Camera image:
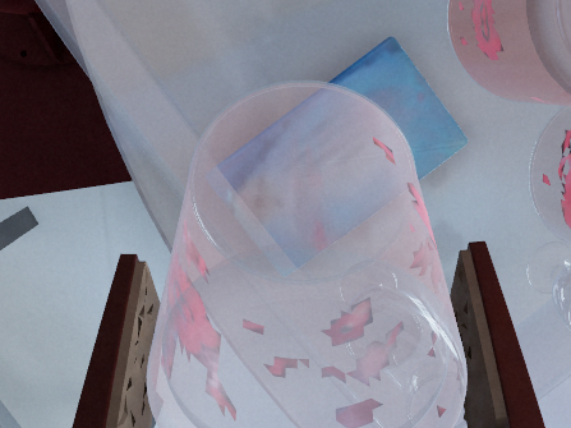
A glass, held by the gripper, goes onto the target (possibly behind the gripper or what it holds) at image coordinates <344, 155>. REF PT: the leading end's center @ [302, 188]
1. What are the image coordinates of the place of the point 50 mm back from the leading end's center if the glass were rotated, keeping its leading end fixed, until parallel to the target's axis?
[304, 234]

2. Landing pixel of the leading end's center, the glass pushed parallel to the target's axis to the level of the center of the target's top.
[301, 155]

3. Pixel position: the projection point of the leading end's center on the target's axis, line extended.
[359, 187]

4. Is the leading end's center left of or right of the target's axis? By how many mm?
left, 16.8 mm

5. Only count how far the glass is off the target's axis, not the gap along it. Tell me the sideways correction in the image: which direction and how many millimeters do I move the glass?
Right, 16.8 mm

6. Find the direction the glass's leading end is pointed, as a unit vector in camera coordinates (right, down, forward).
[-0.01, -0.27, 0.96]

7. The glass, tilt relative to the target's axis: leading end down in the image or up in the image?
up

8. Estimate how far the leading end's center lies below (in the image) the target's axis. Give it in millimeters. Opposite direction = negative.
0.2
